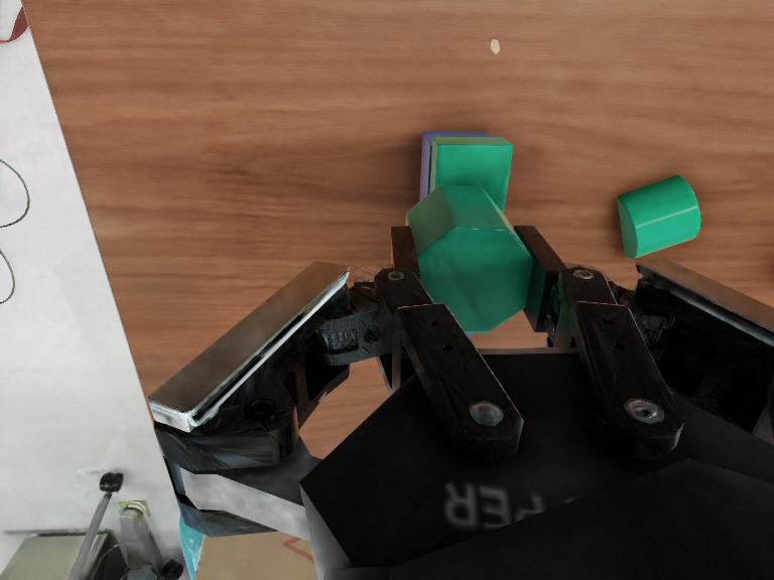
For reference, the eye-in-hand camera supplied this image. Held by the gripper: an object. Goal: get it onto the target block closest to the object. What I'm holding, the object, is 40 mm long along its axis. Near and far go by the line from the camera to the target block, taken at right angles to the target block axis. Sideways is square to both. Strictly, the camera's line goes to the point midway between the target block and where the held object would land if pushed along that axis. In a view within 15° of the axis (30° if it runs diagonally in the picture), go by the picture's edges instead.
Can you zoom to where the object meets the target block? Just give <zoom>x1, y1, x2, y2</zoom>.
<zoom>260, 100, 510, 350</zoom>
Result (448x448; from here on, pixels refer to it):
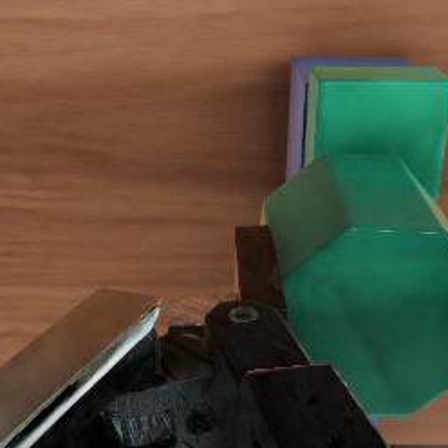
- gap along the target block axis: 5 mm
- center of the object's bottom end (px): (347, 239)
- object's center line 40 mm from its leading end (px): (380, 328)
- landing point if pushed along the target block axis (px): (343, 229)
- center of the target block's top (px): (372, 219)
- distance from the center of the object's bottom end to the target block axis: 7 mm
